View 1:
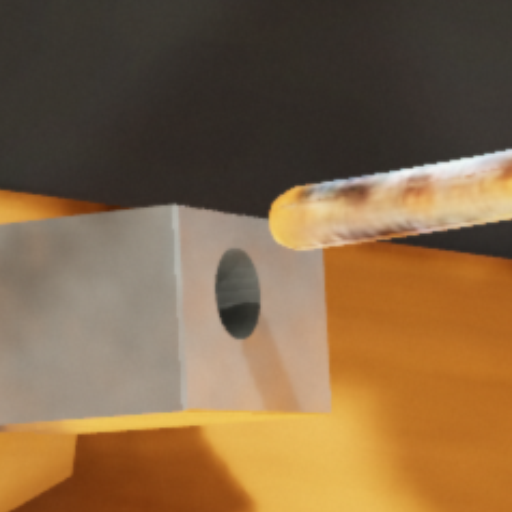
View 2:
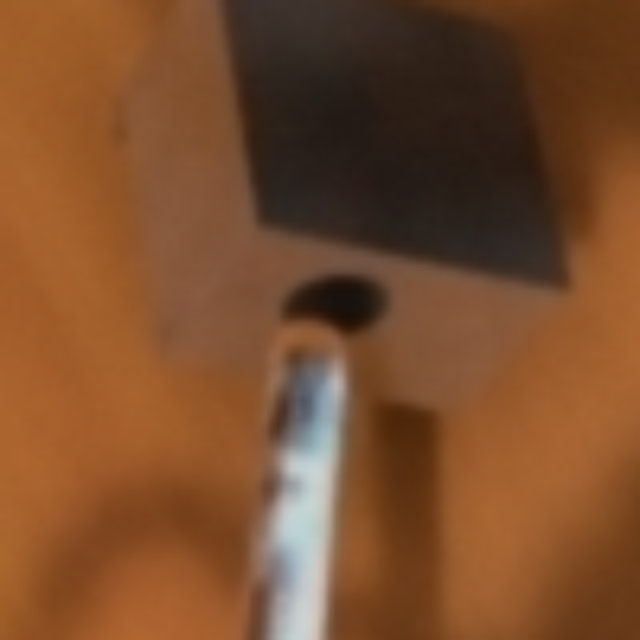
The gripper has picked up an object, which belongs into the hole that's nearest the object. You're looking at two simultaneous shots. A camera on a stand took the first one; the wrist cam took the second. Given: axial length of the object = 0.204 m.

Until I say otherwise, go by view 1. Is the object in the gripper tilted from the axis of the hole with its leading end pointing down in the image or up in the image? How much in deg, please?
1 degree down

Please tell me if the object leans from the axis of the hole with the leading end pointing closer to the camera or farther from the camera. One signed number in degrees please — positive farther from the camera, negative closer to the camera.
11

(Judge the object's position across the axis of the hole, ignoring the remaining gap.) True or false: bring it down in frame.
True

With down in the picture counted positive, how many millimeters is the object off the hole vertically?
-7.1 mm

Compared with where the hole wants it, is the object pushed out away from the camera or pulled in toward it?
Pulled in

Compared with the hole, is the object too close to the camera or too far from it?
Too close
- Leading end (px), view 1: x=283, y=221
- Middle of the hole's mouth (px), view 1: x=238, y=293
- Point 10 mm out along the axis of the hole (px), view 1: x=321, y=285
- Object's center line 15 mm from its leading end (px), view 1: x=400, y=205
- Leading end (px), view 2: x=309, y=337
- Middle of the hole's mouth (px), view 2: x=335, y=306
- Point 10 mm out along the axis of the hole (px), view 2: x=351, y=392
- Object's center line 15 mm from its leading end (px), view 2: x=304, y=468
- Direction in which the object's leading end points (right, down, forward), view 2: [0.01, -0.82, 0.57]
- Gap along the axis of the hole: 0.0098 m
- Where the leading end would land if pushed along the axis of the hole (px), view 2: x=294, y=252
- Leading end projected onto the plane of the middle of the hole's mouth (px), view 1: x=200, y=230

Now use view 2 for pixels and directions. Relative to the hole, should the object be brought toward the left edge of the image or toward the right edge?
It should be brought toward the right edge.

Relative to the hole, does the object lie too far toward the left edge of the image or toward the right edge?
It lies too far toward the left edge.

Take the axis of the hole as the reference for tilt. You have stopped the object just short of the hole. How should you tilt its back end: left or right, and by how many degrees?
Right, 9°

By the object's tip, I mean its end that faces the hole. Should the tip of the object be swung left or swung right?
It should be swung left.
